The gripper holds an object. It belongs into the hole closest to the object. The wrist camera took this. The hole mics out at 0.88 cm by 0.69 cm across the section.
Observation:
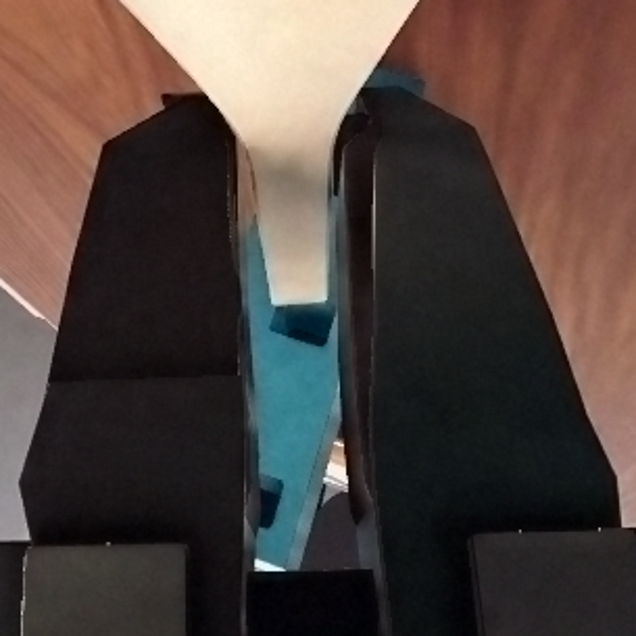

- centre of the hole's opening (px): (303, 317)
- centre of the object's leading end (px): (297, 284)
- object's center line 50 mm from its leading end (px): (283, 174)
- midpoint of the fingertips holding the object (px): (284, 128)
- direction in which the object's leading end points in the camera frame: [0.12, 0.39, 0.91]
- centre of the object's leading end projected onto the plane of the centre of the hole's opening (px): (302, 317)
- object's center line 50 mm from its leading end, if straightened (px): (277, 141)
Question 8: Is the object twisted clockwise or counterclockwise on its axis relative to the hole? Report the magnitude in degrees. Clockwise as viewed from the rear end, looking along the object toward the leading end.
counterclockwise, 20.4°
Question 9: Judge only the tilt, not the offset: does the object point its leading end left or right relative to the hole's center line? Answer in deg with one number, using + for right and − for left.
-0.6
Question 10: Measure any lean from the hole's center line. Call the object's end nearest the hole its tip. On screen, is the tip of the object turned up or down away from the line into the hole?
up
